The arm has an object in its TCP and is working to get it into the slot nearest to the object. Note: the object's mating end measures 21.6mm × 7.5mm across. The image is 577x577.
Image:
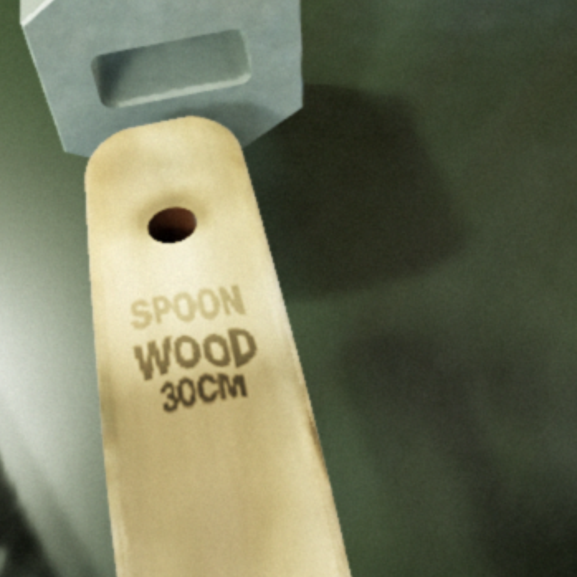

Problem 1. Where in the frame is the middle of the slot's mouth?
(172, 69)
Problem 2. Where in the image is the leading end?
(159, 138)
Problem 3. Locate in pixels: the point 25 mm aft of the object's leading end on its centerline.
(181, 265)
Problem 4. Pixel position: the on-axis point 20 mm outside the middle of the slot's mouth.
(188, 156)
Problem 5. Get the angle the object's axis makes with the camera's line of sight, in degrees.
38
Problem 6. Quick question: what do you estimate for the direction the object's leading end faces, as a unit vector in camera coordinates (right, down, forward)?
[-0.15, -0.79, 0.59]
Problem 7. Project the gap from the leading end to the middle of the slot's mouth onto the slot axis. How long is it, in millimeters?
12.7 mm
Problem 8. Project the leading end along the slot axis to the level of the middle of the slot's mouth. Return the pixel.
(151, 84)
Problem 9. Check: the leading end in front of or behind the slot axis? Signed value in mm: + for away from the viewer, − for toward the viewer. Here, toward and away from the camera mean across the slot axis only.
1.9
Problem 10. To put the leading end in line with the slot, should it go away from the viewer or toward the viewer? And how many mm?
1.9 mm toward
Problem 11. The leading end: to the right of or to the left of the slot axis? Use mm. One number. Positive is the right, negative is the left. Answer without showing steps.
-3.6
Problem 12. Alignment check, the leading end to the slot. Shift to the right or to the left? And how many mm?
3.6 mm right
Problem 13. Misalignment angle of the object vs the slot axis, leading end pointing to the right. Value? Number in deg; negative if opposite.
-1
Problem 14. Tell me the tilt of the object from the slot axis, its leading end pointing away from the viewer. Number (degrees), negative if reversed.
0
